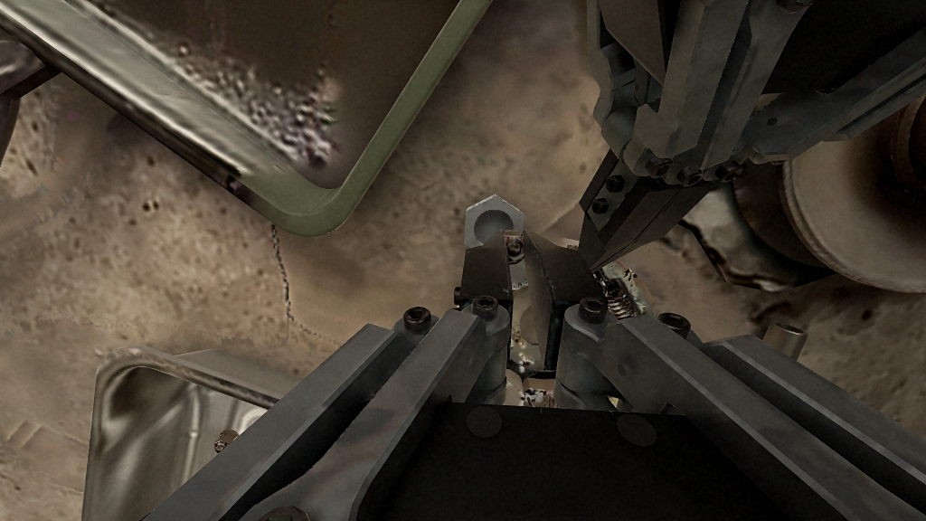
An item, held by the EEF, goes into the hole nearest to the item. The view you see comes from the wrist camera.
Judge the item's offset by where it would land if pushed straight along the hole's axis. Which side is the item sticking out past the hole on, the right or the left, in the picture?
right
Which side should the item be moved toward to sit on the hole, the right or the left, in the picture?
left
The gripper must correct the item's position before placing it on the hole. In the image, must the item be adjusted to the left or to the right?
To the left
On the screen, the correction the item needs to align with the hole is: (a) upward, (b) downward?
(a) upward
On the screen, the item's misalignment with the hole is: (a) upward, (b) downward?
(b) downward
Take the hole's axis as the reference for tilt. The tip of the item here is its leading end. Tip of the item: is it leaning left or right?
Left.
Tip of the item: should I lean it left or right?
Right.
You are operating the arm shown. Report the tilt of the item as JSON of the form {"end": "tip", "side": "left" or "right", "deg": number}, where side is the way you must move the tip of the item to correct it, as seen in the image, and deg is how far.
{"end": "tip", "side": "right", "deg": 4}
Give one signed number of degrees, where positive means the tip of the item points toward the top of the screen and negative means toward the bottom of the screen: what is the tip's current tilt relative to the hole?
-7
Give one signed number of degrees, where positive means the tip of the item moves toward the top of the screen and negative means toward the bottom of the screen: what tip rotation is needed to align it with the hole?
7
